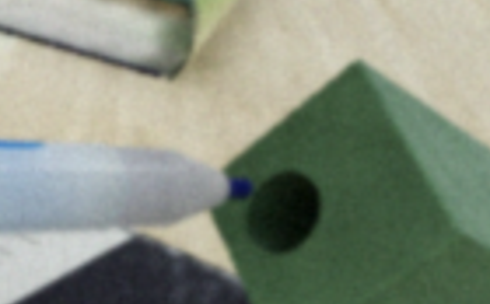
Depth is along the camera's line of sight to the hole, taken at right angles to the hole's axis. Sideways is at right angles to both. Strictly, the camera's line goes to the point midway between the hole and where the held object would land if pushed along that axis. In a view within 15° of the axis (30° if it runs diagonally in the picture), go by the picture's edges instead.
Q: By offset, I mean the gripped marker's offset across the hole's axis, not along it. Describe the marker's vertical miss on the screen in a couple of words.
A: Too far up

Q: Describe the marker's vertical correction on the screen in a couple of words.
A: Move it down

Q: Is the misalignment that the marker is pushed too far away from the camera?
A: No

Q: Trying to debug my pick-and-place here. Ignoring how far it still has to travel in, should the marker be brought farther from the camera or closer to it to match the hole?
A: Farther

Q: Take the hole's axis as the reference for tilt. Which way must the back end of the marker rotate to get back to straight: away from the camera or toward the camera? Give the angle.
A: Toward the camera, 5°

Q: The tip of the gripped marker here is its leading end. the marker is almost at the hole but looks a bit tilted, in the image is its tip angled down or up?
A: its tip is angled up.

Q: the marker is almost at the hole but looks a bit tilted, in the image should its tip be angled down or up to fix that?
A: its tip should be angled down.

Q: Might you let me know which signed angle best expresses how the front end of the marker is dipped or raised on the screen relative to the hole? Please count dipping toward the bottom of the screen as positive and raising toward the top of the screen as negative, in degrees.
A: -17°
